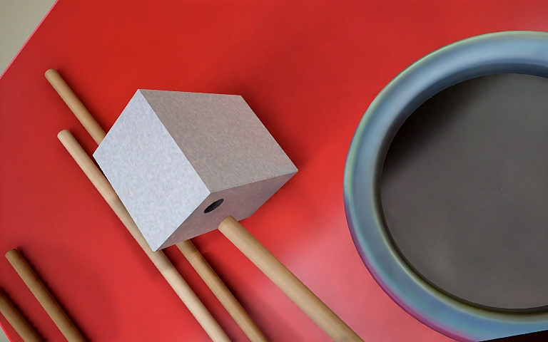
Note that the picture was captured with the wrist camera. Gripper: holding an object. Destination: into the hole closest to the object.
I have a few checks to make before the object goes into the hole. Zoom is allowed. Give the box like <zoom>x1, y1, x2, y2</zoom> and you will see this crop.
<zoom>190, 180, 300, 290</zoom>
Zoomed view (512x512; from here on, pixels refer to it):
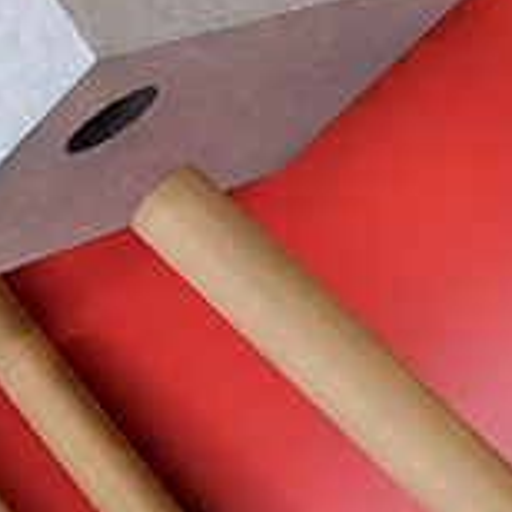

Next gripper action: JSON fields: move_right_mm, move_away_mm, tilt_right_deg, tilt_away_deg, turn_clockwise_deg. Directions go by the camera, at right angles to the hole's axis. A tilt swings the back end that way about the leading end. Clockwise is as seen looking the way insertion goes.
{"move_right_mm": 0.1, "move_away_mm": -4.6, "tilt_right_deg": -11, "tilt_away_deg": 2, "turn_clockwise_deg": 0}
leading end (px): (160, 192)
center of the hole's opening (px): (111, 120)
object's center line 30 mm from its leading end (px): (449, 469)
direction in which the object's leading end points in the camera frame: [-0.73, -0.64, 0.24]
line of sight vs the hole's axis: 75.1°
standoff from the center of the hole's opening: 6 mm
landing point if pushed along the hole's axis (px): (119, 134)
